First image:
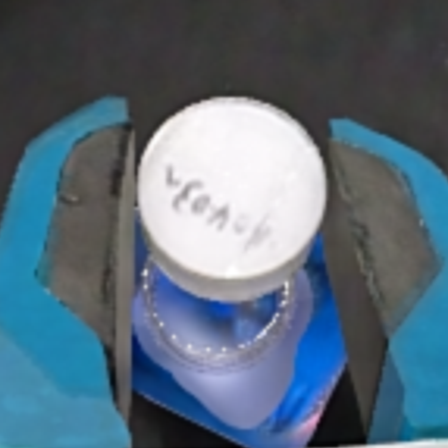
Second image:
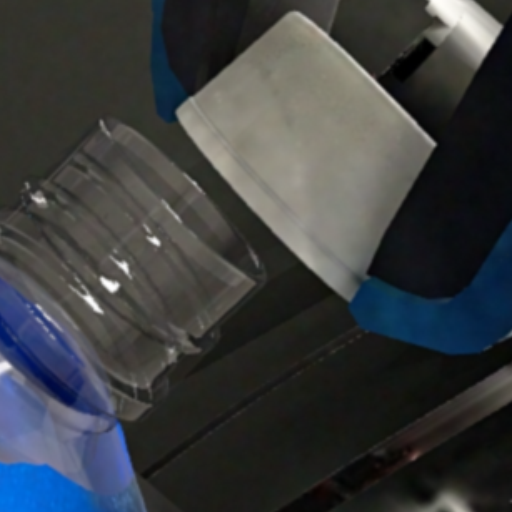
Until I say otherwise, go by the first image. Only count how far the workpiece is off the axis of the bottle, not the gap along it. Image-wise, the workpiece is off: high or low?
High
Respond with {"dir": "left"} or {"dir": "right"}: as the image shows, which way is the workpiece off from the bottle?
{"dir": "right"}
